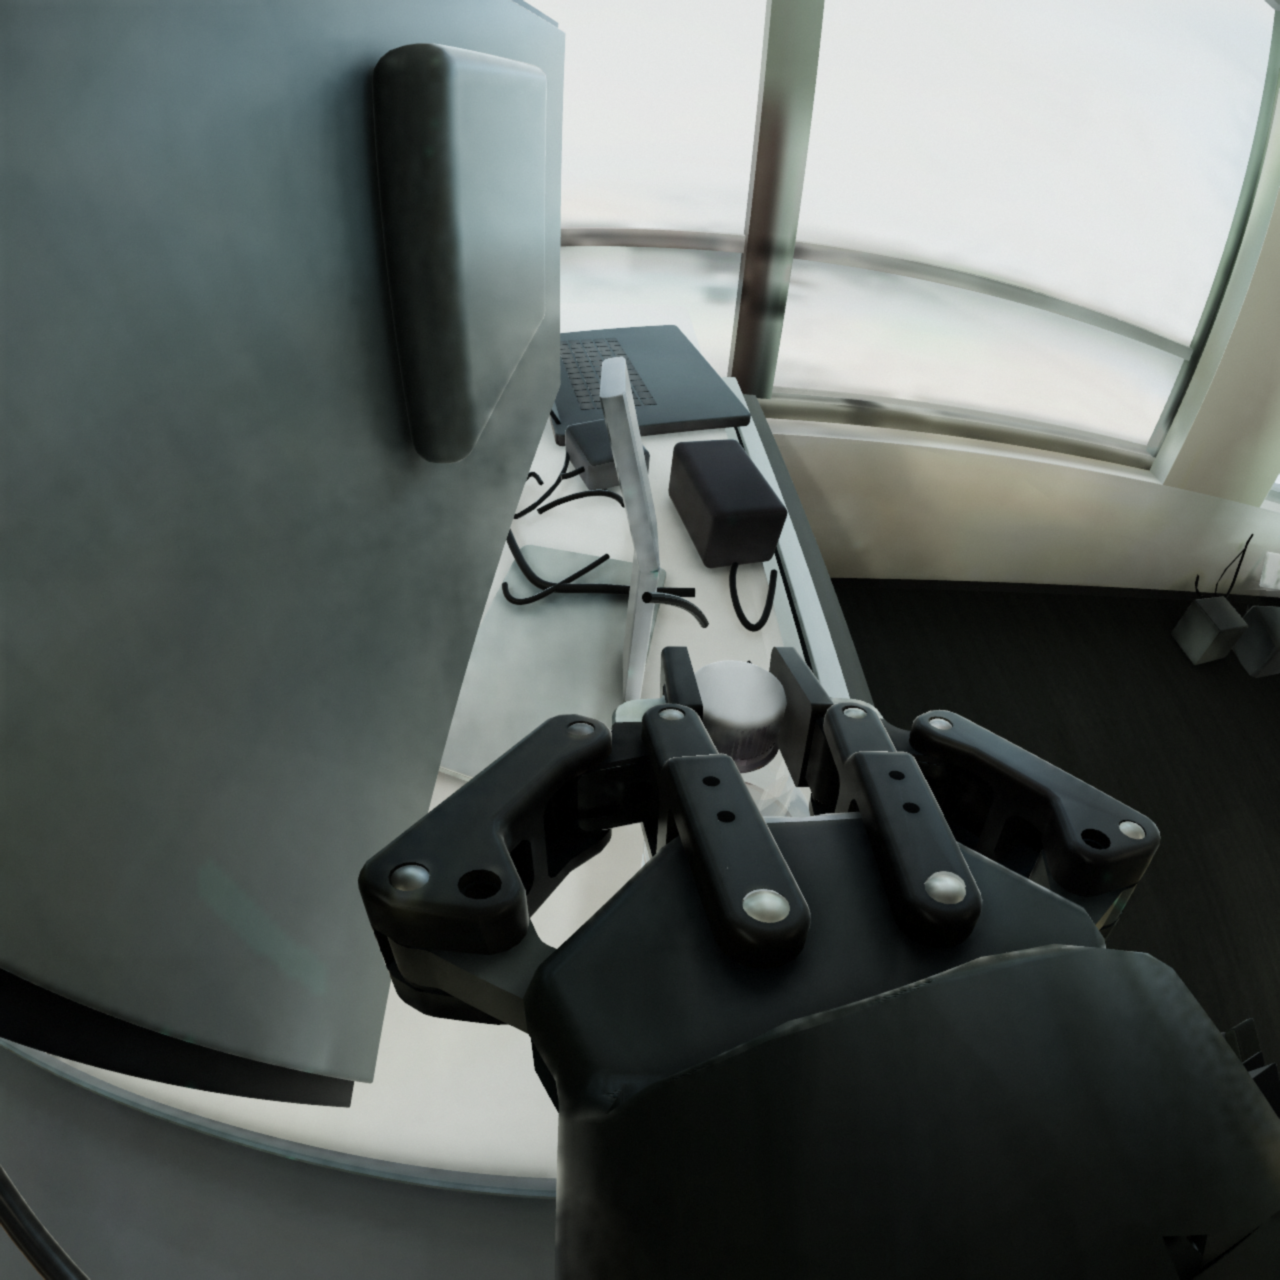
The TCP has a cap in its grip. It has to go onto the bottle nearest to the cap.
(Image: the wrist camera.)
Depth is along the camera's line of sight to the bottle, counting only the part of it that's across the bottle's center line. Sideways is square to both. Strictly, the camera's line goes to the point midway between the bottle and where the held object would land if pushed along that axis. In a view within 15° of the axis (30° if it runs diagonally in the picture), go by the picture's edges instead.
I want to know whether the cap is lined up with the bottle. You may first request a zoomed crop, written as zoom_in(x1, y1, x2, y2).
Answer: zoom_in(600, 650, 830, 880)
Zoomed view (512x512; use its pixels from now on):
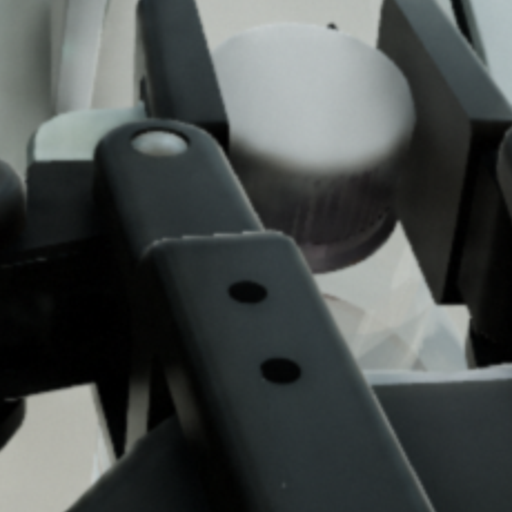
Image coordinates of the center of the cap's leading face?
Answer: [287, 192]
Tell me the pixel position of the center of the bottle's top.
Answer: [347, 246]
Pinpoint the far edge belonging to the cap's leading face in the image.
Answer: [313, 120]
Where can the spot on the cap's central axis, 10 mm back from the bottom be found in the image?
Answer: [299, 131]
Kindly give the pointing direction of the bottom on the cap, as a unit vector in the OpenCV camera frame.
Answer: [-0.04, 0.80, 0.60]
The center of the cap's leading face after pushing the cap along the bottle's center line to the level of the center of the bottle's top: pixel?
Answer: [265, 271]
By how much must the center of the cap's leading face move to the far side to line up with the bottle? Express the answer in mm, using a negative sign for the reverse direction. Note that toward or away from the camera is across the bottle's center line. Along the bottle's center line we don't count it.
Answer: 7.6
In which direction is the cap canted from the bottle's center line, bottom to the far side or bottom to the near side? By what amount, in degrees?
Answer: 9.7 deg to the near side
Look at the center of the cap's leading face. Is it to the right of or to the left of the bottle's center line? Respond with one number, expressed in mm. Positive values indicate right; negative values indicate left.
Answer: -9.4
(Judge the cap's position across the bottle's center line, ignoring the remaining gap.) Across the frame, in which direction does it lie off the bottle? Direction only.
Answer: left
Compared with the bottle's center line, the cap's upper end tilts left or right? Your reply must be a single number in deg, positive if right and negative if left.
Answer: -3.4
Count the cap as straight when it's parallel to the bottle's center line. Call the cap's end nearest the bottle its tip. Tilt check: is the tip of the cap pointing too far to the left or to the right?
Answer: right
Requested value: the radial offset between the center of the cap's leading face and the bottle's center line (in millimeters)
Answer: 12.1
